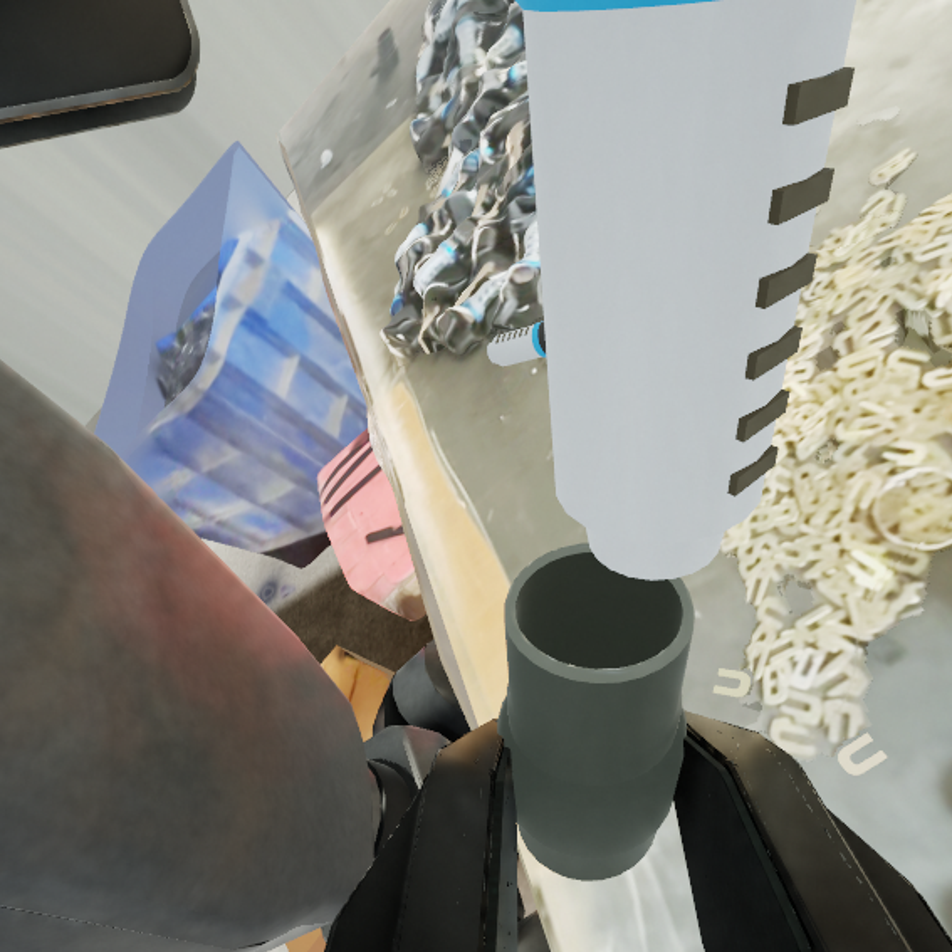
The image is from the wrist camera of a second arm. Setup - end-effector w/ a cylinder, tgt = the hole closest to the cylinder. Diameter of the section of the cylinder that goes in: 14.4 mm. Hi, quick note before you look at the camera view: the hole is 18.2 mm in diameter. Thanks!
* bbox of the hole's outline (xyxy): [515, 548, 684, 667]

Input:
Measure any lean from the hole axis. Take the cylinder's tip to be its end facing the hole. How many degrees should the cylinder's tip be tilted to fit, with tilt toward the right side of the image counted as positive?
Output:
-3°

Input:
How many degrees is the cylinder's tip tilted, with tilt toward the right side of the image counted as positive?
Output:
3°
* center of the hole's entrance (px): [599, 602]
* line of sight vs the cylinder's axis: 53°
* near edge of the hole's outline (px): [592, 667]
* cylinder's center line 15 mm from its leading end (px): [665, 337]
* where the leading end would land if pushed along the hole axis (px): [636, 688]
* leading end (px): [653, 537]

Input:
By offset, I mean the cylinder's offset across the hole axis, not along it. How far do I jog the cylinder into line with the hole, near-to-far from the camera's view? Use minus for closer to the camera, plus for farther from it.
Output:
+11.5 mm
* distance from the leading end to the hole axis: 12.3 mm
